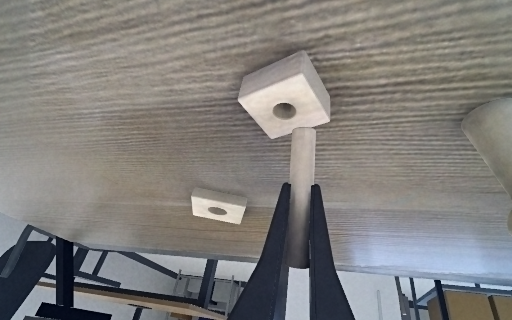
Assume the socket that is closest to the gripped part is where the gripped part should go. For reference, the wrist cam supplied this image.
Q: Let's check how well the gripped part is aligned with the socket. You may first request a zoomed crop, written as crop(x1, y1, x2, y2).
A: crop(190, 40, 370, 220)
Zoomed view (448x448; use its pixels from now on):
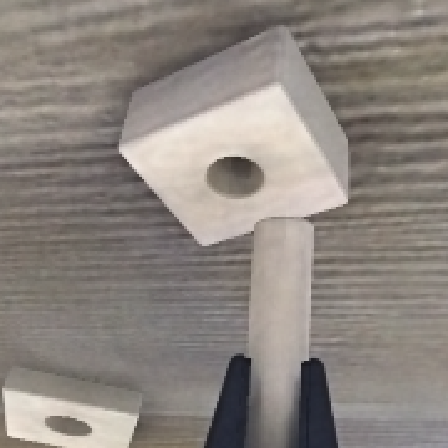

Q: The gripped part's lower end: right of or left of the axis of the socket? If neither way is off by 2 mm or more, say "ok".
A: Right

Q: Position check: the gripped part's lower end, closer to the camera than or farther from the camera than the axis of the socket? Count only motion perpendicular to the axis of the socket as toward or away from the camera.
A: Closer

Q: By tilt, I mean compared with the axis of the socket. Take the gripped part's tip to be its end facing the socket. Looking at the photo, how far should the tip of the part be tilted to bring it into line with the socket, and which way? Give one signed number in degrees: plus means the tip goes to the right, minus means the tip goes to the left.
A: 3°

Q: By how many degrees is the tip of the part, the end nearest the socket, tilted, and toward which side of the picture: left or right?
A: 3° to the left

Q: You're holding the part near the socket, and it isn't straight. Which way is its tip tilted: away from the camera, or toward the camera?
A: toward

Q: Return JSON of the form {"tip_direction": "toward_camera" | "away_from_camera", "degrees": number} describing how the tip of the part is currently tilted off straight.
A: {"tip_direction": "toward_camera", "degrees": 25}

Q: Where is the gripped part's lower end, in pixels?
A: (283, 223)

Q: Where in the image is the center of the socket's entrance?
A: (234, 179)

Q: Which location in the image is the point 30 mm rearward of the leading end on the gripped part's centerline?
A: (276, 424)

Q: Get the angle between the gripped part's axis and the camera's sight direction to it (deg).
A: 74 degrees

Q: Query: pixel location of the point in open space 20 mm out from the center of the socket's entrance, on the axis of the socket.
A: (223, 272)

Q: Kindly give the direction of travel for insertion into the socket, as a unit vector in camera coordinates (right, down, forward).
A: [0.15, -0.82, 0.55]

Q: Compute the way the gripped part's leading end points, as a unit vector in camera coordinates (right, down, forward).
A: [0.06, -0.99, 0.15]

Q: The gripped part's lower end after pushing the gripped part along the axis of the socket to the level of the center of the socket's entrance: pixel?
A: (287, 159)

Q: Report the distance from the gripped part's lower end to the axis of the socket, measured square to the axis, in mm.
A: 10.0 mm
